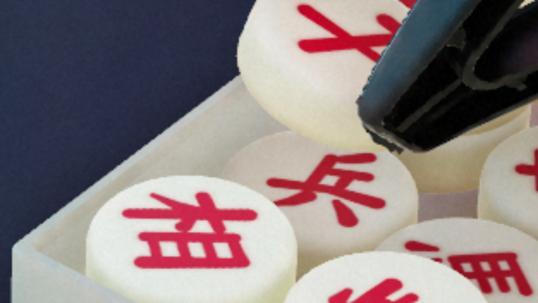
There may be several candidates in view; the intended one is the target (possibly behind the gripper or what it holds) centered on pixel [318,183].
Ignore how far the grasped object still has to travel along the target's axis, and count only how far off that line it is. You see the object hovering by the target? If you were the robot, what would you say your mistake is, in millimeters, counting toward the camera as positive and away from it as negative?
+2.5 mm
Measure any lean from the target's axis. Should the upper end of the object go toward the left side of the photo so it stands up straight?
Yes
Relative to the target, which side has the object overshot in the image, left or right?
Right
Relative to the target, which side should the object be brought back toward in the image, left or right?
Left
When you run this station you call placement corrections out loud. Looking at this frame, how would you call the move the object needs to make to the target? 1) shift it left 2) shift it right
1
